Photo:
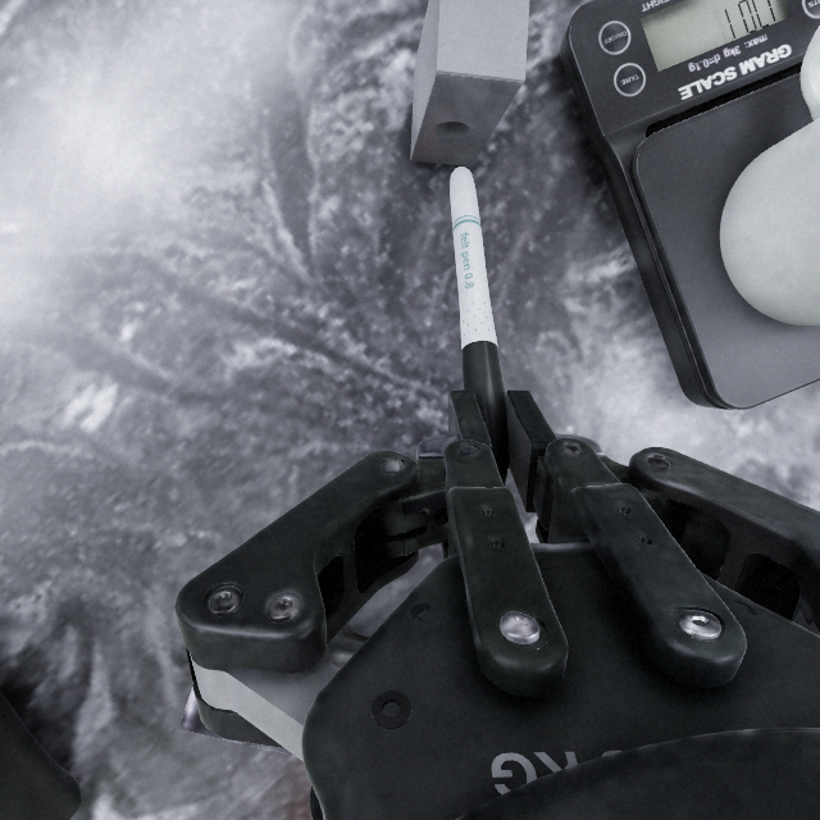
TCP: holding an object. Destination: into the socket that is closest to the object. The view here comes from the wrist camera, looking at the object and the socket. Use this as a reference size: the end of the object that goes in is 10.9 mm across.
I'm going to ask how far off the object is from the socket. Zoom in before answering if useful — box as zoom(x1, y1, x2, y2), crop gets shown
zoom(400, 100, 570, 270)
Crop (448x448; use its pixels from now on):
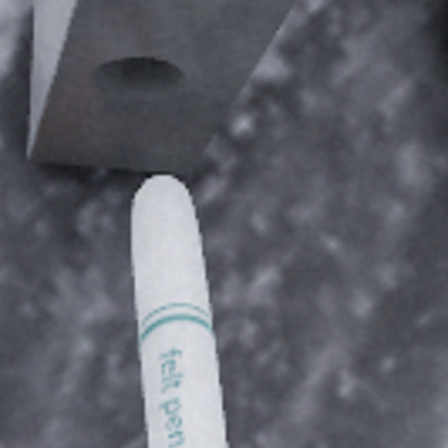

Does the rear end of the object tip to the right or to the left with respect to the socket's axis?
Right

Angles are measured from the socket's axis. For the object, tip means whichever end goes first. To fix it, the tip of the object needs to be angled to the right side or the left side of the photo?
It needs to be angled to the right side.

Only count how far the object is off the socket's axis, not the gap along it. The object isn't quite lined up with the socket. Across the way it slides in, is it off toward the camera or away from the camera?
away

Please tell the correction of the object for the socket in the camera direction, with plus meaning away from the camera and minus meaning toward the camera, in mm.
-4 mm

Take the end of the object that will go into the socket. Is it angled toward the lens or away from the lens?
Away from the lens

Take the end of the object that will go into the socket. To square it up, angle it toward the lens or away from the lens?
Toward the lens

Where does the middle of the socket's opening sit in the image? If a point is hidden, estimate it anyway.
(138, 79)

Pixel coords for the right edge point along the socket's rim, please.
(186, 80)

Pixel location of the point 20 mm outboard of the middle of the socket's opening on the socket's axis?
(131, 213)

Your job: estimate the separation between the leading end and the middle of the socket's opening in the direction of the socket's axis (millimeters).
15 mm

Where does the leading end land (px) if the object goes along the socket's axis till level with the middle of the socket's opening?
(165, 91)
